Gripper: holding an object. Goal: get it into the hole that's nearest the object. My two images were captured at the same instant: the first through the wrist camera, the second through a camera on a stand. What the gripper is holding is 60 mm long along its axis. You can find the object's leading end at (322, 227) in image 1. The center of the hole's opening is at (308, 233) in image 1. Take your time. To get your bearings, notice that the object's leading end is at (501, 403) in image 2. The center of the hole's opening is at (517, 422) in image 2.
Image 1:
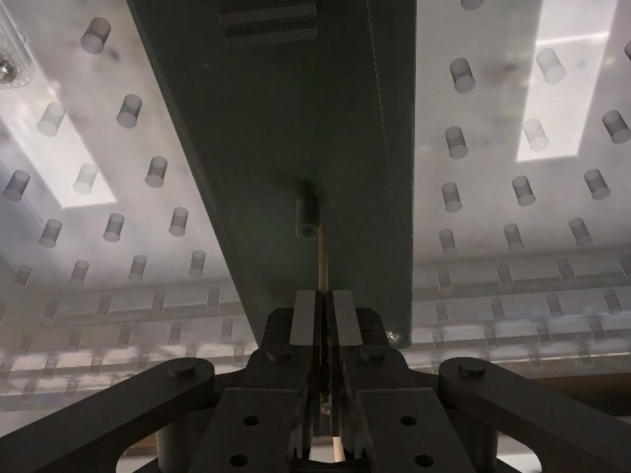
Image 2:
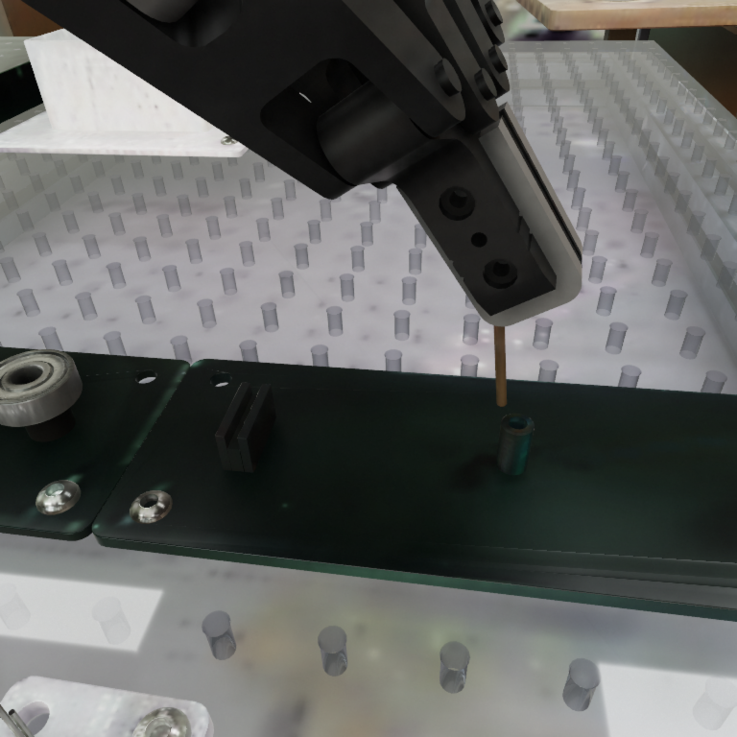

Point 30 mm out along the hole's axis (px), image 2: (533, 318)

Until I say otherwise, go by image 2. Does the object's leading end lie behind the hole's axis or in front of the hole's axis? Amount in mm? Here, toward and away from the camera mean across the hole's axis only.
Behind, 4 mm

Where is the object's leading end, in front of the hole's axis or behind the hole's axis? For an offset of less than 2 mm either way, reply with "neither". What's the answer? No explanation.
Behind
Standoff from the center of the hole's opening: 1 mm
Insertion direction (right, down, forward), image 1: [-0.01, -0.75, 0.66]
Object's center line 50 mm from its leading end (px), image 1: (324, 359)
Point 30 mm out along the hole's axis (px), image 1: (308, 311)
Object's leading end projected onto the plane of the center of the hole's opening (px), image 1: (322, 223)

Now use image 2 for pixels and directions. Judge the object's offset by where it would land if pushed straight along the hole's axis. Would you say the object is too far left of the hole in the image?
Yes
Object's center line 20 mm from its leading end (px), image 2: (499, 336)
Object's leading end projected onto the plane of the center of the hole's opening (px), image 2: (501, 408)

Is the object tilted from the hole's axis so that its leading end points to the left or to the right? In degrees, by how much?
Right, 7 degrees
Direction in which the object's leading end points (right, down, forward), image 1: [0.00, -0.66, 0.75]

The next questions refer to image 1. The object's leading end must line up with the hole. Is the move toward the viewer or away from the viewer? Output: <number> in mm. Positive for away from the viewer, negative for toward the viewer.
4
